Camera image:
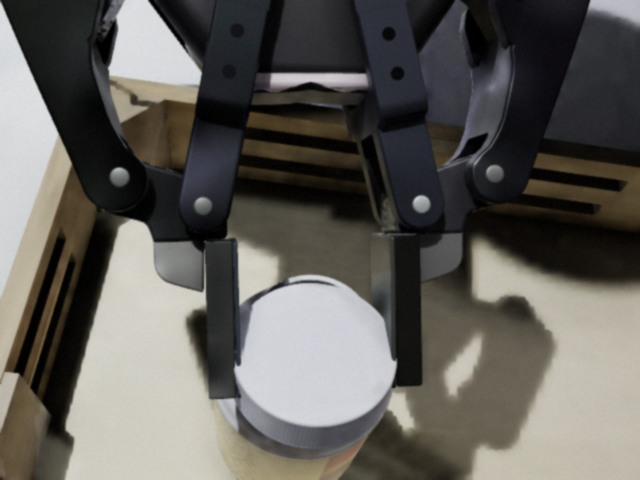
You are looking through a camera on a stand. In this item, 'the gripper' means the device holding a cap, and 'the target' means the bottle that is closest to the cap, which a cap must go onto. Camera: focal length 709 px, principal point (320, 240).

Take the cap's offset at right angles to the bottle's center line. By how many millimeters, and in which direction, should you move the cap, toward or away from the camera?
16.1 mm away from the camera
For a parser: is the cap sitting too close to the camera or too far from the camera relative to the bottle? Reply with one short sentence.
It is too close to the camera.
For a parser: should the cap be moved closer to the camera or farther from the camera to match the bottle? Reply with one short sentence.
It should be moved farther from the camera.
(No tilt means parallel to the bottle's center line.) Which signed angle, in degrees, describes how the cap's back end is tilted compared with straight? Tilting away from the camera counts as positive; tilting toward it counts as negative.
+10.0°
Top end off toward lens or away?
away
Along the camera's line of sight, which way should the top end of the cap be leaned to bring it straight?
Toward the camera
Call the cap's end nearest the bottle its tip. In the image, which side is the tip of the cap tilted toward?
Right
